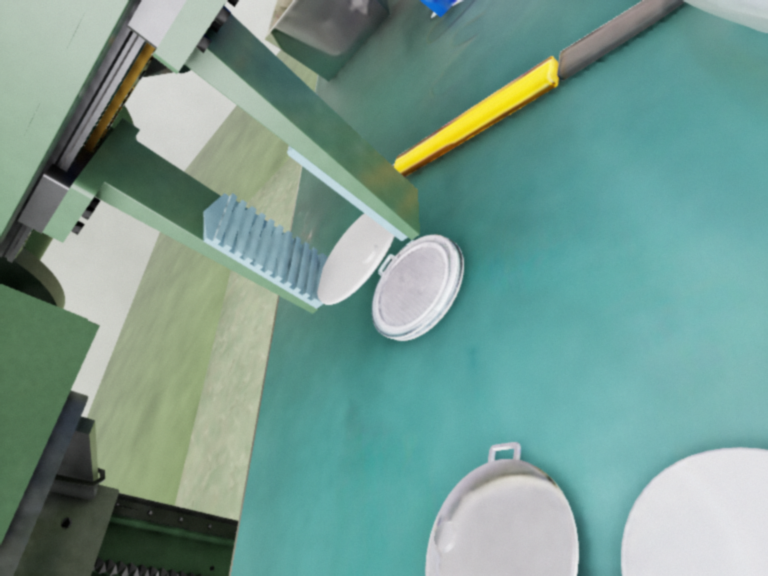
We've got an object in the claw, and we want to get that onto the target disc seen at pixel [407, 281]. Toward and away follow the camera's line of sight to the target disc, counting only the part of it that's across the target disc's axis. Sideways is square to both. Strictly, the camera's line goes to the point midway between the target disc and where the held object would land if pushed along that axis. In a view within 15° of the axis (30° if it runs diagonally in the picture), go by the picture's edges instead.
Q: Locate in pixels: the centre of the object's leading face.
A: (360, 248)

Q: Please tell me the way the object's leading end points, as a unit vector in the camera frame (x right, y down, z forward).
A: [0.73, 0.53, 0.43]

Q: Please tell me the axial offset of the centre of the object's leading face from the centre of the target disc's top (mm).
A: 21.7 mm

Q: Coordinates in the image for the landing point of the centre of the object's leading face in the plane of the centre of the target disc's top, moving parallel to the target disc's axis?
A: (403, 276)

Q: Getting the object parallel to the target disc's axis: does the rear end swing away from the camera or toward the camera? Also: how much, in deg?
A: Toward, 6.7°

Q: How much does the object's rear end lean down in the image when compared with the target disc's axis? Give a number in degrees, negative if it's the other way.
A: -3.2

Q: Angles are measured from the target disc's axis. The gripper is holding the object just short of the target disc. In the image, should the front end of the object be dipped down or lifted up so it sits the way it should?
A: up

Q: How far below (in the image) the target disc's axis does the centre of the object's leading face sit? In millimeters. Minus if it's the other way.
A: -0.5

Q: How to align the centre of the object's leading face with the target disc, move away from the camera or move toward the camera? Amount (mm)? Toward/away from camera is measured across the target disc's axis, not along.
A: Toward, 4.1 mm

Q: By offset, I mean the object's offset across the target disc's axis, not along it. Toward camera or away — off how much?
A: 4.1 mm away from the camera.
